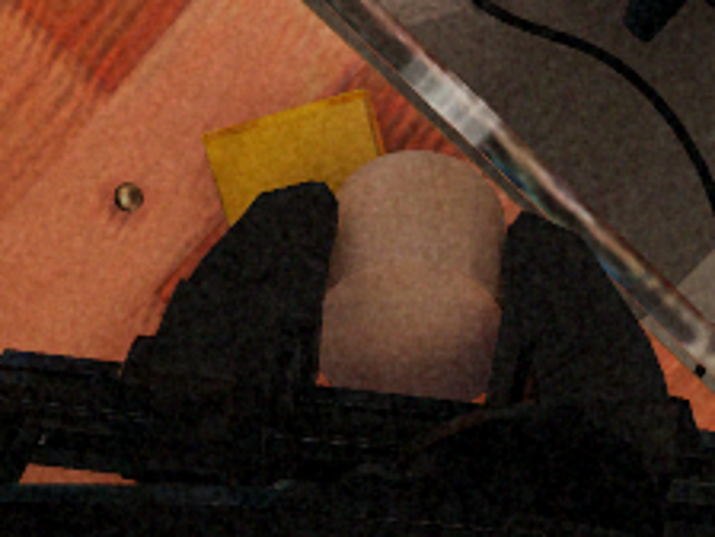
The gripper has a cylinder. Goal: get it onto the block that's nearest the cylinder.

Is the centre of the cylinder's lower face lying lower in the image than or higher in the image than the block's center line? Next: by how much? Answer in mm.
lower, 5.0 mm
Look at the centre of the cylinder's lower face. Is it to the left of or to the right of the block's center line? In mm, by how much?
right, 19.5 mm
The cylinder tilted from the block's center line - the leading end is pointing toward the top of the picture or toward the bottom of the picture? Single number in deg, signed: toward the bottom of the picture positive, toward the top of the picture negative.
-26
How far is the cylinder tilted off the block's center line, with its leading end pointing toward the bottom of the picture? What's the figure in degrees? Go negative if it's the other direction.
-26
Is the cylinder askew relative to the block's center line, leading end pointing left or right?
right
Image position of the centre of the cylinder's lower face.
[416, 226]
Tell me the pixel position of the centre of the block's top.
[303, 190]
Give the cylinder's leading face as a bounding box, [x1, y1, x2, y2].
[328, 148, 505, 296]
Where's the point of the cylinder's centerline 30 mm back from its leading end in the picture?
[409, 343]
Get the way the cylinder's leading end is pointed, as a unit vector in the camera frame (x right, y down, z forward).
[0.08, -0.60, 0.80]
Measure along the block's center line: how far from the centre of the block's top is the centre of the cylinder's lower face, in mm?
Unclear when looking along the axis: probably 0 to 19 mm. A look from the side would help.
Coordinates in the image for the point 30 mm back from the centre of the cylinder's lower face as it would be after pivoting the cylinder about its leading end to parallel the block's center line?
[418, 253]
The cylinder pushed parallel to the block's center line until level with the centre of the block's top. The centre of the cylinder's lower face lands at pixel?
[416, 219]
